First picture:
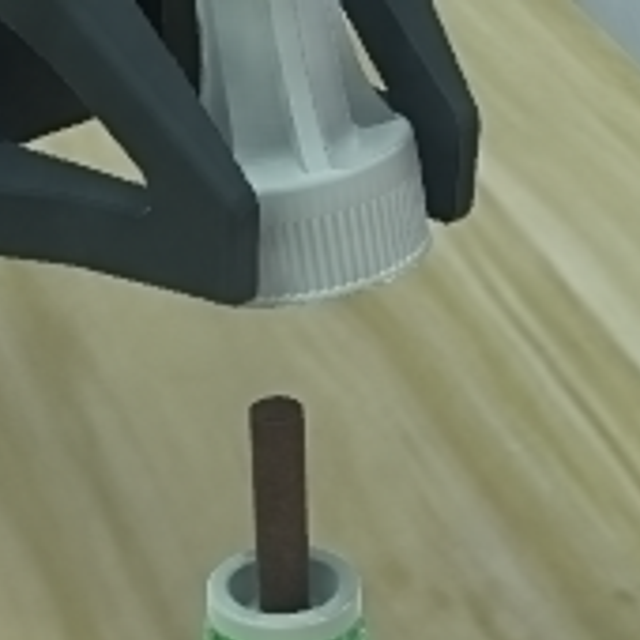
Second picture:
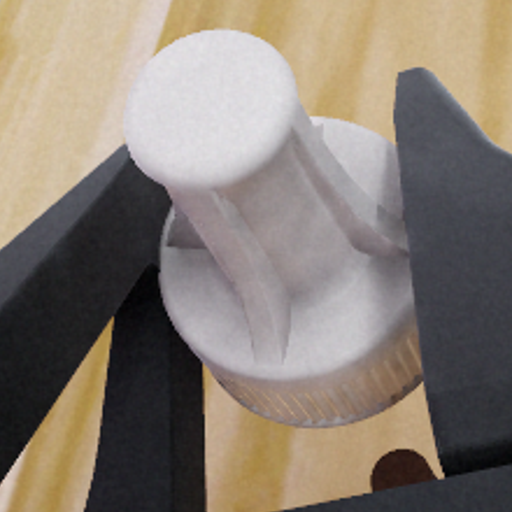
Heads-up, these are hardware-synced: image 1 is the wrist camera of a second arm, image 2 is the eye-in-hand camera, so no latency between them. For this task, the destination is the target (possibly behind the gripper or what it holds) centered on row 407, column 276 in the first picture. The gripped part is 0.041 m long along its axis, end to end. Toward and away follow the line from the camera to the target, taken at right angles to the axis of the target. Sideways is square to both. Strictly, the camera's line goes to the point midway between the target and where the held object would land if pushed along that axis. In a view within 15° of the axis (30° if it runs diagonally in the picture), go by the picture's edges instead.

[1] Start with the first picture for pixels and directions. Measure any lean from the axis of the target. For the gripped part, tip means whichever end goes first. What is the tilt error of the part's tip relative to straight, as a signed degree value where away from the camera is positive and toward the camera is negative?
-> -7°
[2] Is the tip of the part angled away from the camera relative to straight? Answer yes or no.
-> no
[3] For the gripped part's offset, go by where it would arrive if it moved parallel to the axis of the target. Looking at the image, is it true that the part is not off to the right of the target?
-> No
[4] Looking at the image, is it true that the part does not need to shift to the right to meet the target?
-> Yes
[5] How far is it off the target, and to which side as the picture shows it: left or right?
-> 5.1 mm to the right
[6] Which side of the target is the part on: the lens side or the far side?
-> the lens side
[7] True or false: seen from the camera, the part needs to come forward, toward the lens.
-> False
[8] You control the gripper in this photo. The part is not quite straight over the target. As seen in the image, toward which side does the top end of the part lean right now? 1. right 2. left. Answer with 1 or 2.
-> 2
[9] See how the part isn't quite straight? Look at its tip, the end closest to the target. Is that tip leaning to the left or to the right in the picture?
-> Right
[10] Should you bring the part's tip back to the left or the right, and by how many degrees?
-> The left, 8°
